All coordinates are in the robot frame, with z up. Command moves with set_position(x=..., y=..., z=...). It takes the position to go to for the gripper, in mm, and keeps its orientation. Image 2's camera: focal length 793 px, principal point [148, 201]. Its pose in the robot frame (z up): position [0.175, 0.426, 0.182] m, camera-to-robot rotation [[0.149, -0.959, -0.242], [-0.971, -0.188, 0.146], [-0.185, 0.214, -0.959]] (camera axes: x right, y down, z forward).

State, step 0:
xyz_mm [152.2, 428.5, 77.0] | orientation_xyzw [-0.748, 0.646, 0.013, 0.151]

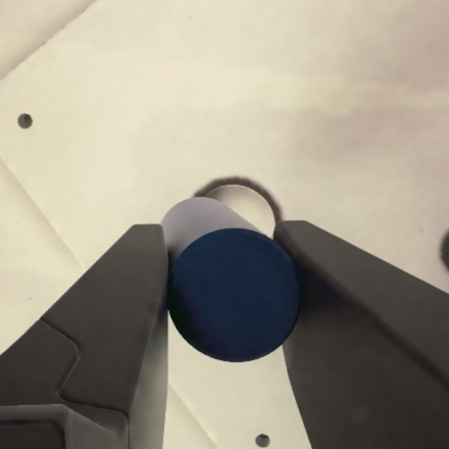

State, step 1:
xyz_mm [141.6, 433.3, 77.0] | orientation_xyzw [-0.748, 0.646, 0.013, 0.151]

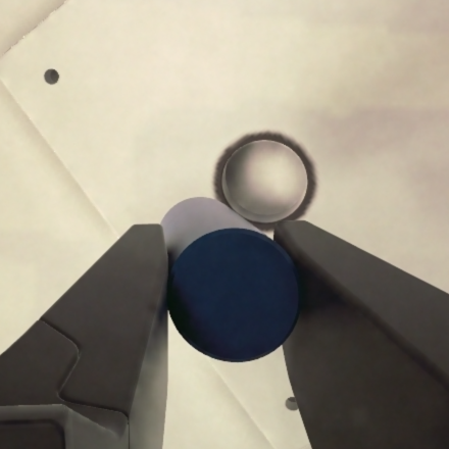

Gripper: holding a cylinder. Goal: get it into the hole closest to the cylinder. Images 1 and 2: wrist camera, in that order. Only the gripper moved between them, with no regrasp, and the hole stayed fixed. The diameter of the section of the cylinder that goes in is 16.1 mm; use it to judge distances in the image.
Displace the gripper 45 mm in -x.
set_position(x=96.6, y=433.3, z=77.0)

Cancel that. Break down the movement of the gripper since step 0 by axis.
[-10.6, 4.8, 0.0]
